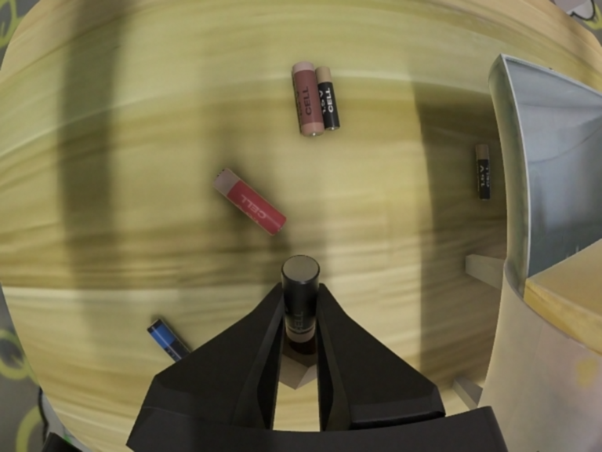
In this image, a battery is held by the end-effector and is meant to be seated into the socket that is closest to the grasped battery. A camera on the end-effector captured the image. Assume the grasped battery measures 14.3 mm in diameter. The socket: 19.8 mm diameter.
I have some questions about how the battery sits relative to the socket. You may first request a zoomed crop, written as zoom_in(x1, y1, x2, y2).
zoom_in(250, 270, 360, 380)
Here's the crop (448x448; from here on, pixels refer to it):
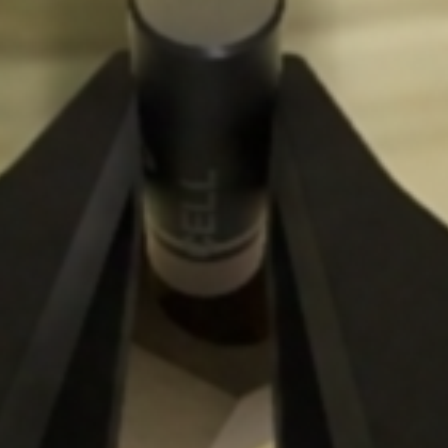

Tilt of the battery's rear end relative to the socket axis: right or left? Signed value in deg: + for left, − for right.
+10

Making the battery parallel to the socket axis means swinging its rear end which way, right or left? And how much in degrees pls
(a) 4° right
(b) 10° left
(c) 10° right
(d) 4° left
c

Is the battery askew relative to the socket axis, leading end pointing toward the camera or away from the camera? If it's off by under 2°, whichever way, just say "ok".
away

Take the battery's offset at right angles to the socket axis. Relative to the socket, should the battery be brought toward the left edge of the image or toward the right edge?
It should be brought toward the right edge.

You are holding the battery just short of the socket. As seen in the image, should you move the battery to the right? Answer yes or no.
Yes

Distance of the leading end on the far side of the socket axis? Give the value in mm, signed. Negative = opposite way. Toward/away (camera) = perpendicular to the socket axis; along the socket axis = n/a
+2

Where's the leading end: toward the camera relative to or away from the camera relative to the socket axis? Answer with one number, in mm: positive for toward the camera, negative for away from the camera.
-2
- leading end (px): x=205, y=251
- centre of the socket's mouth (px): x=227, y=277
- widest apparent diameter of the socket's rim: 157 px
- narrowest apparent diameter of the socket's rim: 130 px
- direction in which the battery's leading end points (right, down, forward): [0.00, 0.77, 0.64]
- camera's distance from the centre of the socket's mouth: 14.0 cm
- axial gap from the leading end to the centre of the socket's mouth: 1 mm
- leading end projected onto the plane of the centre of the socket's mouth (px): x=204, y=254
